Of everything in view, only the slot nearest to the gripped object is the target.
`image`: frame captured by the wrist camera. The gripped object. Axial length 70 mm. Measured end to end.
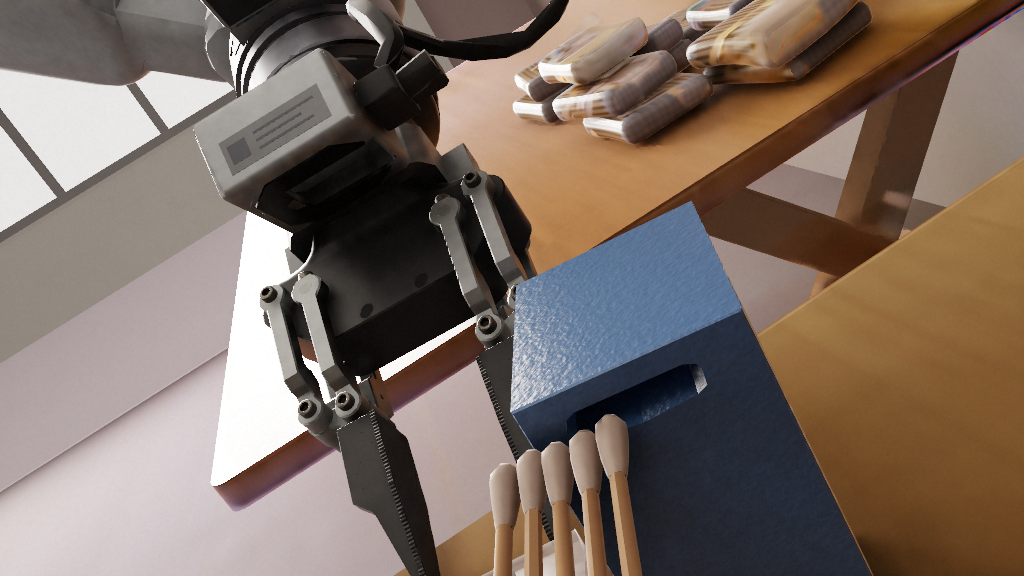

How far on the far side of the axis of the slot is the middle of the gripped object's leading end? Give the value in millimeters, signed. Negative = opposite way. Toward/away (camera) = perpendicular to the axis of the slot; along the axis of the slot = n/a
+3.2
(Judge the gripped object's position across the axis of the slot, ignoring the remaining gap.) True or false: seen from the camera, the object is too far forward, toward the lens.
False
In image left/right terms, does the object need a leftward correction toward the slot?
No
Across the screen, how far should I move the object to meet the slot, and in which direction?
11.5 mm to the right
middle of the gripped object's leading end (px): (559,444)
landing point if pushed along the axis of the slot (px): (559,432)
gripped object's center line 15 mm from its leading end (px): (563,510)
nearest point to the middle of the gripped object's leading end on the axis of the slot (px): (638,416)
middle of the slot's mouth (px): (636,405)
